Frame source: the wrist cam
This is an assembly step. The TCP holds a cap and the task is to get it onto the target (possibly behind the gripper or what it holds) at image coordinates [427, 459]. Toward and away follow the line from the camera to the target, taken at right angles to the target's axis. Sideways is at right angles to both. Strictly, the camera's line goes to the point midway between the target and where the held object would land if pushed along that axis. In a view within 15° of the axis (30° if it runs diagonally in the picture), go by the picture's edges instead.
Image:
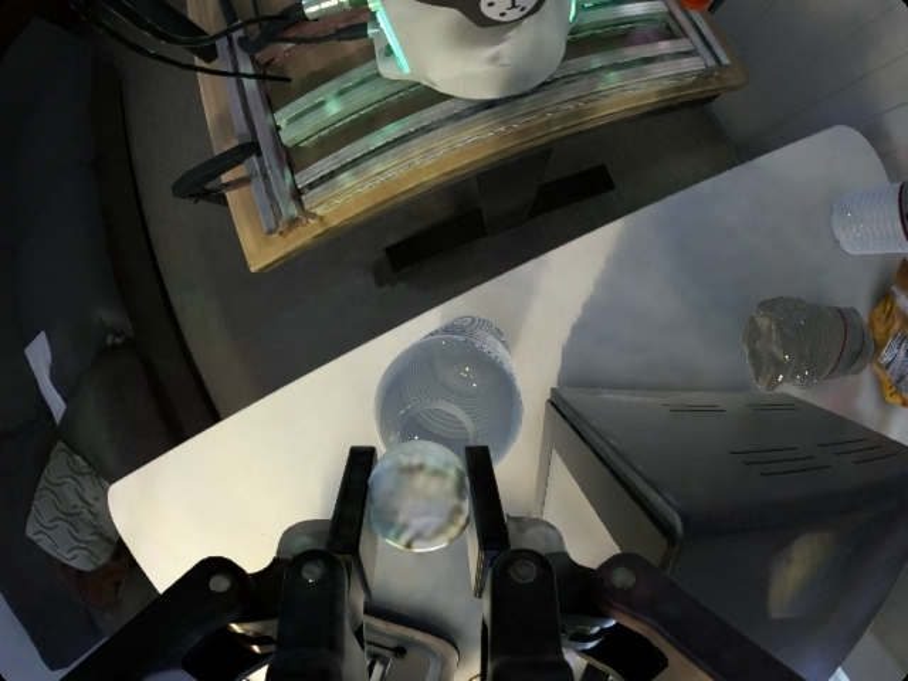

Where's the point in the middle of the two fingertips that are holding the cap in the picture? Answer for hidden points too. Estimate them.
(420, 472)

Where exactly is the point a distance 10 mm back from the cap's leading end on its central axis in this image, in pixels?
(418, 500)

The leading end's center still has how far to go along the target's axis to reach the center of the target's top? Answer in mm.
13.4 mm

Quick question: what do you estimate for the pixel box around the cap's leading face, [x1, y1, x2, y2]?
[370, 440, 468, 529]

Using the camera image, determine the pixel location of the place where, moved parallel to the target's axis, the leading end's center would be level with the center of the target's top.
(427, 466)

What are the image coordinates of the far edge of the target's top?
(414, 490)

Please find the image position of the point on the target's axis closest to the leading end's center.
(418, 479)

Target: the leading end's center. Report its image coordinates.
(419, 487)

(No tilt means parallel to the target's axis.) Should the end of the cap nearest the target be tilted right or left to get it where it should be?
right

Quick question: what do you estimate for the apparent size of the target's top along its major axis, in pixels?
79 px

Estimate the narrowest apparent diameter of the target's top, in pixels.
69 px

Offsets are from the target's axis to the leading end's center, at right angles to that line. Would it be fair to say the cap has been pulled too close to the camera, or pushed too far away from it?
pushed

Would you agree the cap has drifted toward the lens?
No

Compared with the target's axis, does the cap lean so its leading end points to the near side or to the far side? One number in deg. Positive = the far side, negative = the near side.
11.6

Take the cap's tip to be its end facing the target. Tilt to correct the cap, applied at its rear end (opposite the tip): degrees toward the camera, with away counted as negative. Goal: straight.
-11.6°

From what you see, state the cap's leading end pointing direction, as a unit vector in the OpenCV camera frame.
[-0.07, 0.02, 1.00]
